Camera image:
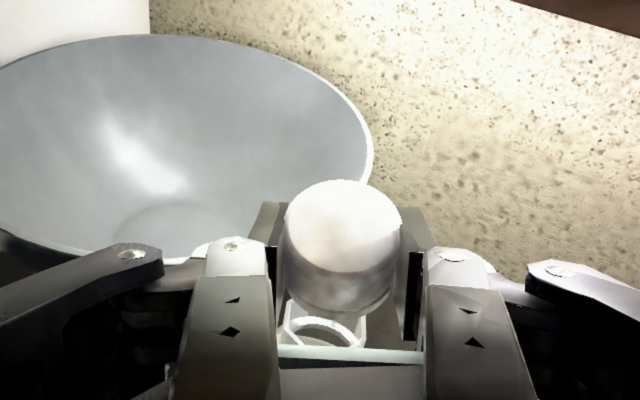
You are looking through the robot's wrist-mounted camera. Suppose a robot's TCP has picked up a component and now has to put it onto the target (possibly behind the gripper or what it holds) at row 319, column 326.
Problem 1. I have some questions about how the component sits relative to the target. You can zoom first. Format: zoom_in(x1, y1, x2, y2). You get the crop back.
zoom_in(210, 180, 430, 400)
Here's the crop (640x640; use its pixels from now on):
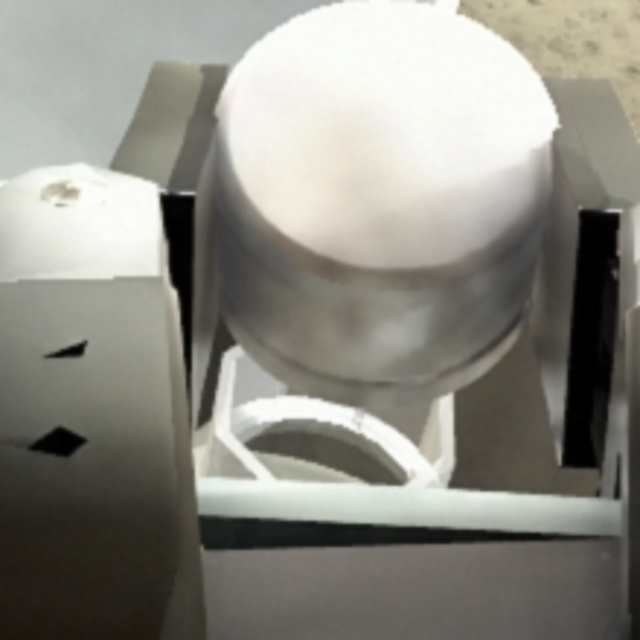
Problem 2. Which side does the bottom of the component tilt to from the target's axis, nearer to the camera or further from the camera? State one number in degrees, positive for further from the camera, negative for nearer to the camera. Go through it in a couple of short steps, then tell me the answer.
Bottom at [375, 256]
20 mm back along its center line: [385, 142]
If it were straight, that would be at [416, 100]
The difference has a component of 41.6 px nearer to the camera
At about 7.46 px/mm, that's 41.6 / 7.46 = 5.6 mm
Its upper end leans asin(5.6 / 20) = 16° that way, so its bottom points further from the camera
Final answer: +16
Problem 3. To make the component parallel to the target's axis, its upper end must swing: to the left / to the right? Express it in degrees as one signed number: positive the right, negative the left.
+5
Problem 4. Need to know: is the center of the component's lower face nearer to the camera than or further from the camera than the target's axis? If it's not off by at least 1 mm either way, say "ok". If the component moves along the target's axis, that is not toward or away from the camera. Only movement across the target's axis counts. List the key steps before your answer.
Bottom at [375, 256], target at [337, 406]
Gap along the axis ≈ 20.4 mm
Pushed straight on, it lands at [339, 390]
Its miss has a component of 16.2 px further from the camera
Scale that way ≈ 7.62 px/mm
Offset = 16.2 / 7.62 = 2.1 mm
Final answer: Further
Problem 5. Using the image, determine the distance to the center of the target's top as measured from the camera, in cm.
16.2 cm
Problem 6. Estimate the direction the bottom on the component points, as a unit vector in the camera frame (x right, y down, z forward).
[-0.02, 0.59, 0.81]
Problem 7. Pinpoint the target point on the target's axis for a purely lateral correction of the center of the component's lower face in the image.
[373, 272]
